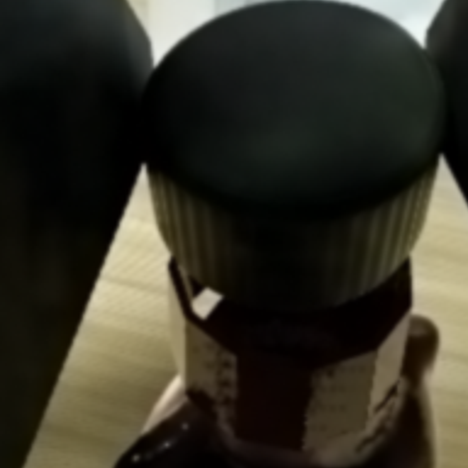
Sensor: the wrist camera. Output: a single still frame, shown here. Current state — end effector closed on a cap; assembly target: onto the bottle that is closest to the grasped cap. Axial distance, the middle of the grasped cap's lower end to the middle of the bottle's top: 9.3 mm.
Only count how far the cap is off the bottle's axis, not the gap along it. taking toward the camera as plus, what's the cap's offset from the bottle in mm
-5.7 mm
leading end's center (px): (289, 180)

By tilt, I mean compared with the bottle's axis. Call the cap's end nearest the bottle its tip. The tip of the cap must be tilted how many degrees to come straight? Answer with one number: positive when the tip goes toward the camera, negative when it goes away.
+15.9°

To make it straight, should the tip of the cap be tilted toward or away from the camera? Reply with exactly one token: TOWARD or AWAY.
TOWARD
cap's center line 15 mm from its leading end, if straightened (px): (296, 89)
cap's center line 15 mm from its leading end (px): (288, 110)

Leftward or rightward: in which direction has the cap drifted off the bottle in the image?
Leftward

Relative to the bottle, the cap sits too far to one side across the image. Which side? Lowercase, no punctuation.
left

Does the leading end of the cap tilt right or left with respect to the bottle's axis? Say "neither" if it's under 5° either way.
neither
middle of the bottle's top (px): (290, 260)

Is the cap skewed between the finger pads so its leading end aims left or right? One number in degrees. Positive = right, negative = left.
-0.2
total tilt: 16.1°
